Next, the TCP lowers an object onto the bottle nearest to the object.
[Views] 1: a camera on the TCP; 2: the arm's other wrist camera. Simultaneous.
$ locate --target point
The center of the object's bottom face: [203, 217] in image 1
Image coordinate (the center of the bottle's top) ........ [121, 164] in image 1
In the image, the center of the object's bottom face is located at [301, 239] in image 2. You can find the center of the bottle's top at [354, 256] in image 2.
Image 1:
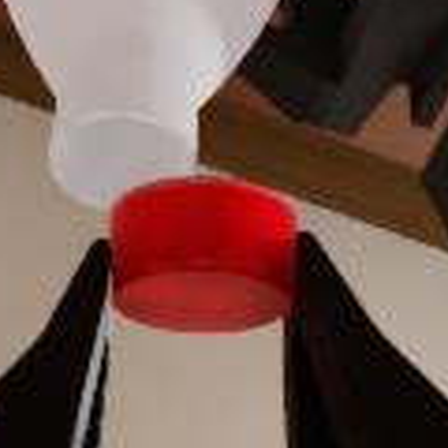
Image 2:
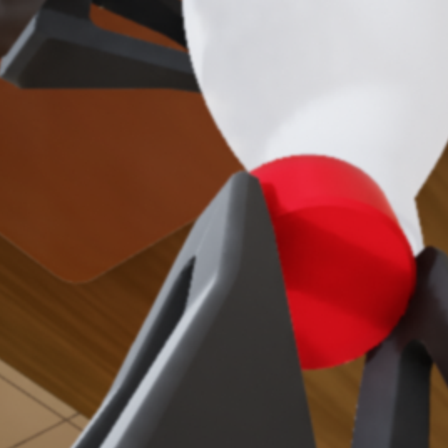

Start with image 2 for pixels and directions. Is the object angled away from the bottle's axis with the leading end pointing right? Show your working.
Leading end at [301, 239]
10 mm back along its center line: [311, 272]
If it were straight, that would be at [303, 284]
The difference has a component of 9.5 px right
At about 6.48 px/mm, that's 9.5 / 6.48 = 1.5 mm
Its back end leans asin(1.5 / 10) = 9° that way, so its leading end points left
Final answer: No

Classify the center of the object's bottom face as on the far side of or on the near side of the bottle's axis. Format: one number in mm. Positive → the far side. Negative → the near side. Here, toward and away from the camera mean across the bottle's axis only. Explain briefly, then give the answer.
Image 2: leading end at [301, 239], bottle at [354, 256]
Image 1: leading end at [203, 217], bottle at [121, 164]
Let g be the gap along the axis, d the offset away from image 2's camera, and s the offset to the right in image 2
s ≈ -8.8 mm
In image 2 it looks -3.6 mm out along the axis: 0.7 g + 0.71 d + 0.03 s = -3.6
In image 1 it looks 7.6 mm out along the axis: 0.74 g - 0.53 d + 0.42 s = 7.6
Solving: g = 7.0 mm, d = -11.6 mm
Final answer: -11.6

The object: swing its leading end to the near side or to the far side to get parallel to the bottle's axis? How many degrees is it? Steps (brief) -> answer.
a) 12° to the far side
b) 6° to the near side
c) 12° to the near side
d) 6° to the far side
Leading end at [301, 239]
10 mm back along its center line: [311, 272]
If it were straight, that would be at [303, 284]
The difference has a component of 9.7 px to the near side
At about 4.57 px/mm, that's 9.7 / 4.57 = 2.1 mm
Its back end leans asin(2.1 / 10) = 12° that way, so its leading end points to the far side
Final answer: c

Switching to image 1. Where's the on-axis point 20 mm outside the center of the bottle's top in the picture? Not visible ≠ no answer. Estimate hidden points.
[113, 259]

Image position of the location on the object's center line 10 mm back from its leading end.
[202, 273]

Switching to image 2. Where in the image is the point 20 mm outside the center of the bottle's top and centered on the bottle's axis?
[364, 343]

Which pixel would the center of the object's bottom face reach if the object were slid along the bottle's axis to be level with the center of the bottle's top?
[299, 211]

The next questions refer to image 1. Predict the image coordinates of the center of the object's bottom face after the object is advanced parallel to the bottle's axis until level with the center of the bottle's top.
[204, 185]

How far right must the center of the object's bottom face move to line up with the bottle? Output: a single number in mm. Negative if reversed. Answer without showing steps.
-14.0
